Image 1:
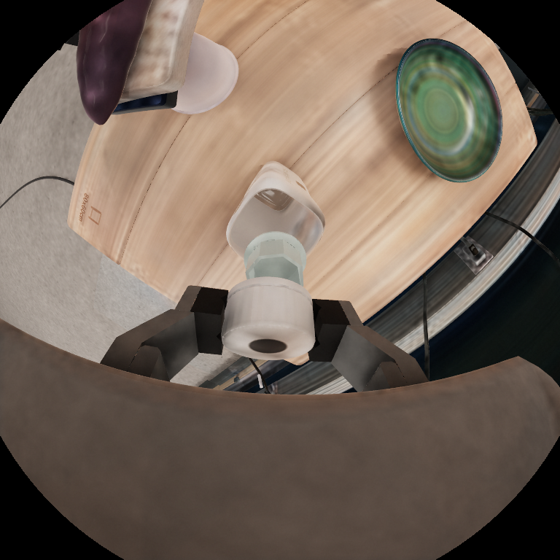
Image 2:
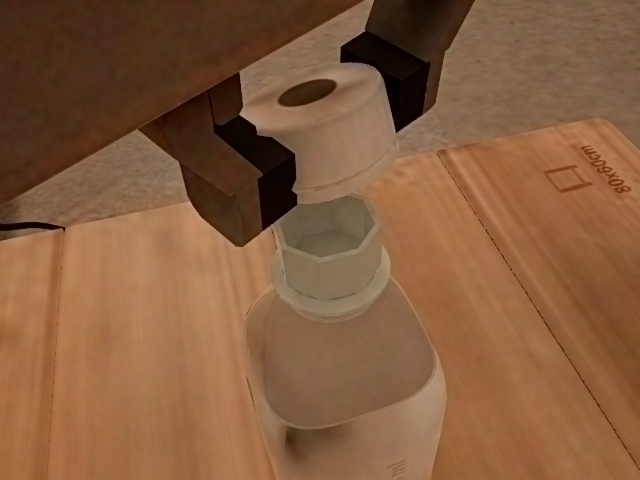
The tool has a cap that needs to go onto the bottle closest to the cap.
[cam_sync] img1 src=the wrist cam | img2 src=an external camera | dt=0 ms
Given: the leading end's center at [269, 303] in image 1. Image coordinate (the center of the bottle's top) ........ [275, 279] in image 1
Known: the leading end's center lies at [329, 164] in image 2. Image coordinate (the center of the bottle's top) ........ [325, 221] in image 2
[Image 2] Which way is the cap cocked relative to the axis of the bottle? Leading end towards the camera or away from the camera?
Towards
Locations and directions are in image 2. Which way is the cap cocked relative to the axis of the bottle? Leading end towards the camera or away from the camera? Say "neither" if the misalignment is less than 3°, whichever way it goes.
Towards
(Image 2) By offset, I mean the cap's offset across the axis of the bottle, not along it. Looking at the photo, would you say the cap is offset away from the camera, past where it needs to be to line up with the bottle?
Yes
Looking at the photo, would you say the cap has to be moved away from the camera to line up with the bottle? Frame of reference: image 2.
No
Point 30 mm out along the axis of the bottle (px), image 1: [275, 331]
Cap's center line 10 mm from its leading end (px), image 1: [268, 327]
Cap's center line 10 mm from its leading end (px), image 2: [316, 124]
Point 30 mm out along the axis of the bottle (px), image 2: [316, 116]
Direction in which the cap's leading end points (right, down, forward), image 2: [0.27, 0.79, 0.55]
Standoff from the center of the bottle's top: 16.3 mm
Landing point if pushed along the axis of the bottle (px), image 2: [333, 217]
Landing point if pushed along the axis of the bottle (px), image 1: [270, 278]
